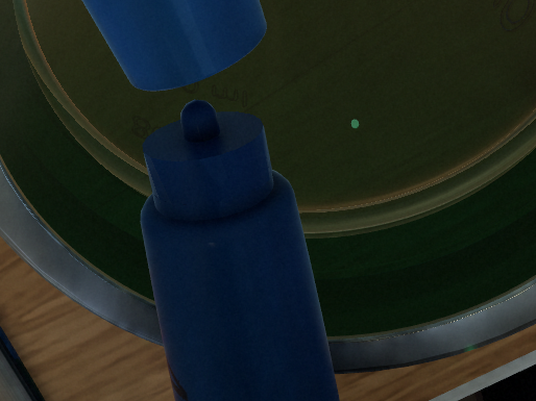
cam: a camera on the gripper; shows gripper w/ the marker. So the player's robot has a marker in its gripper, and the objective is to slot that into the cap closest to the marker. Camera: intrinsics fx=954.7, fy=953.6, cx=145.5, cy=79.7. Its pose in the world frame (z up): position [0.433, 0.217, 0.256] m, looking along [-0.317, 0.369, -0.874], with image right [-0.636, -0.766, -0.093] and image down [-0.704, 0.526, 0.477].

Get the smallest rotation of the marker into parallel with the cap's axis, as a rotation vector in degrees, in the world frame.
[-1, -6, 11]

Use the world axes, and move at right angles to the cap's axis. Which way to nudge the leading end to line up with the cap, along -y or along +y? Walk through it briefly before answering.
Move right ≈ 2.2 mm, along [-0.28, -0.93, -0.23]
Move to the far side ≈ -0.3 mm, along [0.01, 0.24, -0.97]
y: 2.2 × -0.93 + -0.3 × 0.24 = -2.1 mm
Answer: -y

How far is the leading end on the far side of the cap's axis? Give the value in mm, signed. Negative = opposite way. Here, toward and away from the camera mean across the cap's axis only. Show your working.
Leading end at (195, 100), cap at (198, 52)
Gap along the axis ≈ 4.6 mm
Pushed straight in, it lands at (177, 60)
Its miss has a component of 1.2 px to the far side
Scale that way ≈ 3.55 px/mm
Offset = 1.2 / 3.55 = 0.3 mm
Answer: +0.3

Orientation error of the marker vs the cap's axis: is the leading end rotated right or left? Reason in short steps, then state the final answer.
Leading end at (195, 100)
30 mm back along its center line: (248, 357)
If it were straight, that would be at (298, 329)
The difference has a component of 56.3 px left
At about 9.15 px/mm, that's 56.3 / 9.15 = 6.2 mm
Its back end leans asin(6.2 / 30) = 12° that way, so its leading end points right
Answer: Right

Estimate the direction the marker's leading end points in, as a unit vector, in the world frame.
[0.88, -0.44, -0.17]

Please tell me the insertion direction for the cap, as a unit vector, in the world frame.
[0.96, -0.27, -0.06]

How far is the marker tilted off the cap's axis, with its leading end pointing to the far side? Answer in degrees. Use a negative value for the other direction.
+4

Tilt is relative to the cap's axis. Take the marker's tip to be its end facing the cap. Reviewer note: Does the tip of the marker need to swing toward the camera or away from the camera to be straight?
The tip needs to swing 4° toward the camera.

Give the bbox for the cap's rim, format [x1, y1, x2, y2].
[137, 20, 260, 88]

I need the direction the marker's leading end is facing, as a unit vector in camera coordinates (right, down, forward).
[-0.21, -0.93, -0.29]

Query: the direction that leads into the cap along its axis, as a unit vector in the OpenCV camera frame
[-0.40, -0.85, -0.35]

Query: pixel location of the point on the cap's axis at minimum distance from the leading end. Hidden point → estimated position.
(215, 92)
